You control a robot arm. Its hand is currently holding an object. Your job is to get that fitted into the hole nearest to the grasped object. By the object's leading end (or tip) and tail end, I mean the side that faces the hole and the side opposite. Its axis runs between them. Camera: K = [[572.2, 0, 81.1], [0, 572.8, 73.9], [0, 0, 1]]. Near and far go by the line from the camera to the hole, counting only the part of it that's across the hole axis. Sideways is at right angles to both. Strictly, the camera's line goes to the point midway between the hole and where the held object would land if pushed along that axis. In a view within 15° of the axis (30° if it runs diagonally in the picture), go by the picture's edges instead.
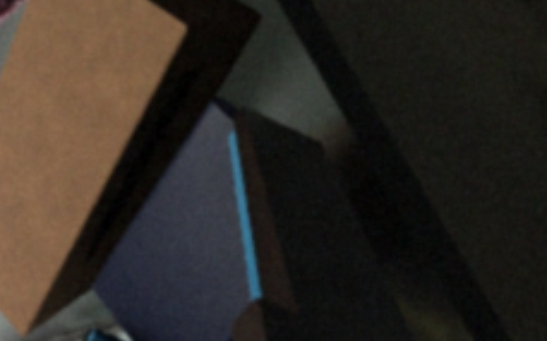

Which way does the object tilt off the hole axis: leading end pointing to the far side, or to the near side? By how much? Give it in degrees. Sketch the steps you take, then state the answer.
If it were straight, the object would be seen about 76° from end-on
It's seen about 71° from end-on
Its tail end leans 76 - 71 = 5° to the near side, so its leading end points to the far side
=> far side, 5°
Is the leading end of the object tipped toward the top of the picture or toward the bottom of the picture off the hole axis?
up
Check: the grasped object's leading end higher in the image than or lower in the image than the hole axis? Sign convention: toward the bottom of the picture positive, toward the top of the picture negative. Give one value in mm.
2.5
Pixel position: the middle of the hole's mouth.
(133,176)
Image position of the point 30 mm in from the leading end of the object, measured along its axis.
(239,305)
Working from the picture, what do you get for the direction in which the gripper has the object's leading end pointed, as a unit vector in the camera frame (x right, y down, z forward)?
[-0.59, -0.61, 0.53]
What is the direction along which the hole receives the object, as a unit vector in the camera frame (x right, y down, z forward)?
[-0.69, -0.56, 0.45]
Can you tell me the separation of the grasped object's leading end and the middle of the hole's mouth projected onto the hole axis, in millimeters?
8.7 mm
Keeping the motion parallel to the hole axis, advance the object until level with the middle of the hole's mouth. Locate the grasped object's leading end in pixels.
(120,177)
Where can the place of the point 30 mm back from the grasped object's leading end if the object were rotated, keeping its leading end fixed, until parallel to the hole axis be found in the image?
(251,293)
